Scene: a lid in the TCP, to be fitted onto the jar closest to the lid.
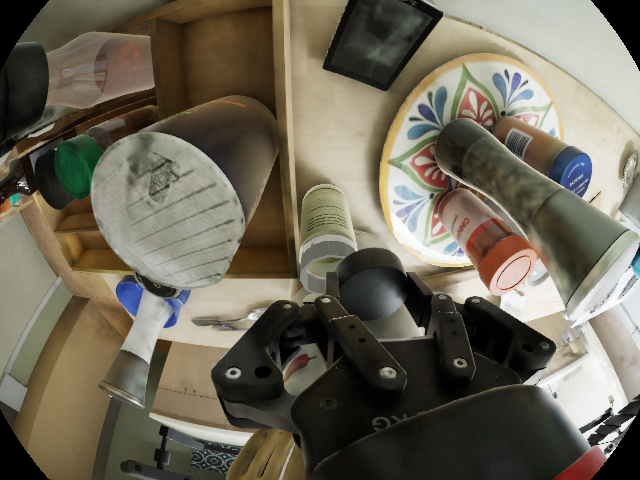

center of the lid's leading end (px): (368, 277)
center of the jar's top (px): (331, 278)
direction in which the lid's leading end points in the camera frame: [-0.03, -0.52, 0.85]
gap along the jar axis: 5 mm
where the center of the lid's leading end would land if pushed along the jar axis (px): (367, 272)
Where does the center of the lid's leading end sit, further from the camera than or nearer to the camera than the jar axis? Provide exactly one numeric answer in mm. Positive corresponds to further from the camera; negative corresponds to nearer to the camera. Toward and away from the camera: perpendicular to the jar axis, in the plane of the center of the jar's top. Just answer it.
0
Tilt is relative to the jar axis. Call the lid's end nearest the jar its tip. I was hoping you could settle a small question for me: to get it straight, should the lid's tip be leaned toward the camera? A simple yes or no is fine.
Yes
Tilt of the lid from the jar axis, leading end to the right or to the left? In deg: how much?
left, 1°
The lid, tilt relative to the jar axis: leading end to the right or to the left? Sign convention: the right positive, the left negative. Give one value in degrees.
-1
